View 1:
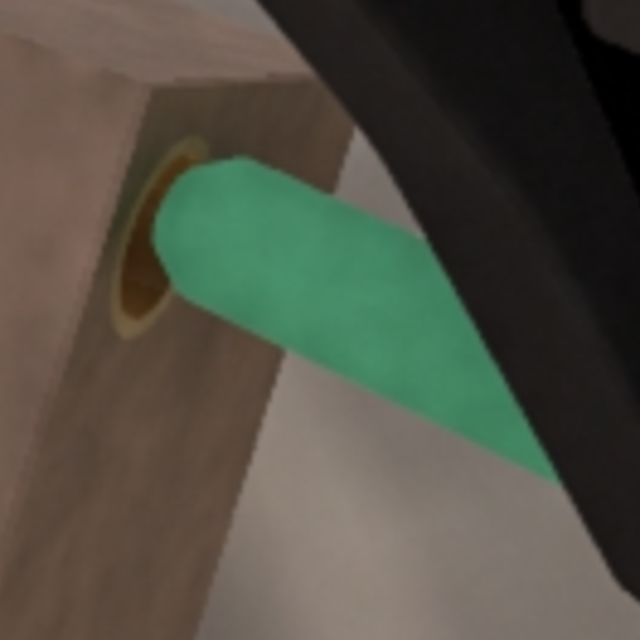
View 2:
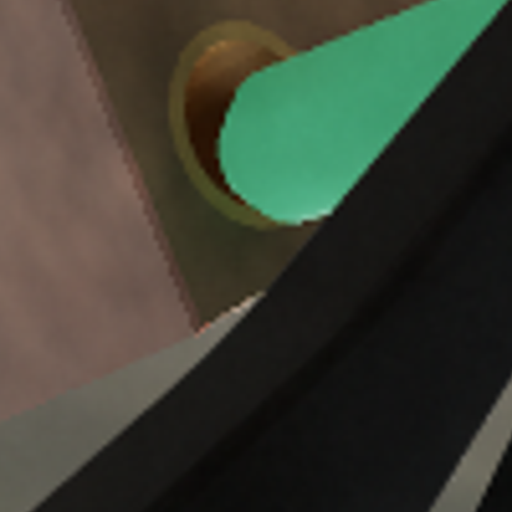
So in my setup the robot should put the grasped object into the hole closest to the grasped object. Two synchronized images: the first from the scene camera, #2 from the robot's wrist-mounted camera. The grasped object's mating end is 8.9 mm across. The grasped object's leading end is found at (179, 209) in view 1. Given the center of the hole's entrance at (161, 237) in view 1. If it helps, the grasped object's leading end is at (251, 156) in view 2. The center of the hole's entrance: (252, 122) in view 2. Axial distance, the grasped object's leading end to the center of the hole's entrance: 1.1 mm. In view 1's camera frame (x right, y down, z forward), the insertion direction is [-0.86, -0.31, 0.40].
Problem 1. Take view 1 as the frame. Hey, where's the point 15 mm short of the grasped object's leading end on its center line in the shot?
(404, 318)
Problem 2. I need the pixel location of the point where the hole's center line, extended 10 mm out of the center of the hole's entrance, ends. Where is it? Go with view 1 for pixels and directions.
(319, 297)
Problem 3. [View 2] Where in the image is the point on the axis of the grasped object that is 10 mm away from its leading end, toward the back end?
(377, 109)
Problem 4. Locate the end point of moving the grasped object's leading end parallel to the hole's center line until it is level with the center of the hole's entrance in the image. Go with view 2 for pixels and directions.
(239, 162)
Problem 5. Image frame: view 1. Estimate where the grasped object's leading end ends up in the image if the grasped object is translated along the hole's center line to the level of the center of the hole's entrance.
(161, 203)
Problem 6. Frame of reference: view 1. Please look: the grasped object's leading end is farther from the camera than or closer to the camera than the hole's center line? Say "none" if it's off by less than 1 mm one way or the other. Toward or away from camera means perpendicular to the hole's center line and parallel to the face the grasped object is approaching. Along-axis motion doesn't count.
Closer
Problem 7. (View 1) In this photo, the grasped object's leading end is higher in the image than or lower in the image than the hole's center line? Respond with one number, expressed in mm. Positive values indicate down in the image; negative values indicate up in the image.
-1.8
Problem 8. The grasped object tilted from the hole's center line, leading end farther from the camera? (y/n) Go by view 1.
Yes
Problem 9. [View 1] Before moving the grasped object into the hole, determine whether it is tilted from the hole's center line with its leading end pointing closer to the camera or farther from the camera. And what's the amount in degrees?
4° farther
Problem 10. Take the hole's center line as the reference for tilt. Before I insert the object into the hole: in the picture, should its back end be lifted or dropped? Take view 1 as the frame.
Lifted
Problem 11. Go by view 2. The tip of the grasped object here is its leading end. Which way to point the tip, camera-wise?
Away from the camera.
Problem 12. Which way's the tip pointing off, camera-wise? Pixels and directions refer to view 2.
Toward the camera.
